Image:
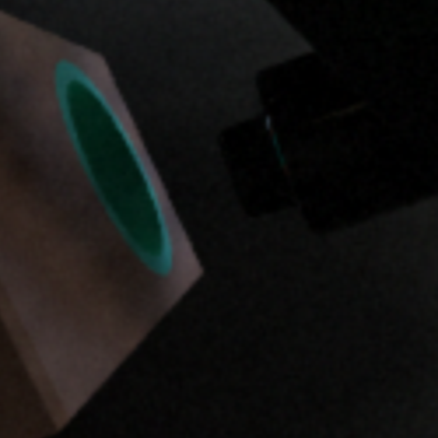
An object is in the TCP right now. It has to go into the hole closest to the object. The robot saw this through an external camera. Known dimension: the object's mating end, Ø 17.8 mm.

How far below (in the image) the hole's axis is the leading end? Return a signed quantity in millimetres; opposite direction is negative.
+5.2
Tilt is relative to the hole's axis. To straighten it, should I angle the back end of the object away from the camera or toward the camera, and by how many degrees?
Toward the camera, 2 degrees
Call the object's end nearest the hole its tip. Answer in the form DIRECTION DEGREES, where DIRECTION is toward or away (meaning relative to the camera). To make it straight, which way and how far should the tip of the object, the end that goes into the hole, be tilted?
away 2
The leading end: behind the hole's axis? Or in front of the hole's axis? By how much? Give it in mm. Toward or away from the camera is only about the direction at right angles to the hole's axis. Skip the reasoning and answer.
Behind, 2.5 mm
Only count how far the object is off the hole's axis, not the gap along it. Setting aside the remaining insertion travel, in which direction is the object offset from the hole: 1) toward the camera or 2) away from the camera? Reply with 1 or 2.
2
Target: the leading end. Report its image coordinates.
(233, 176)
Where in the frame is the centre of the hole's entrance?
(118, 169)
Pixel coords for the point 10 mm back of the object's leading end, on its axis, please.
(327, 142)
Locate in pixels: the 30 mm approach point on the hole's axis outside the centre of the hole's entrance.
(403, 42)
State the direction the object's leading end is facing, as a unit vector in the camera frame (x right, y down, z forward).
[-0.94, 0.34, -0.02]
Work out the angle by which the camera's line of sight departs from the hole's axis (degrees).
77°
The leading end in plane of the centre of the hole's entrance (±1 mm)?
No
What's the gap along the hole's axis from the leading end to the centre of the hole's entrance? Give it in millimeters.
9.5 mm
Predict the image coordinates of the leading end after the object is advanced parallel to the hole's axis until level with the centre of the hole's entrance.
(147, 215)
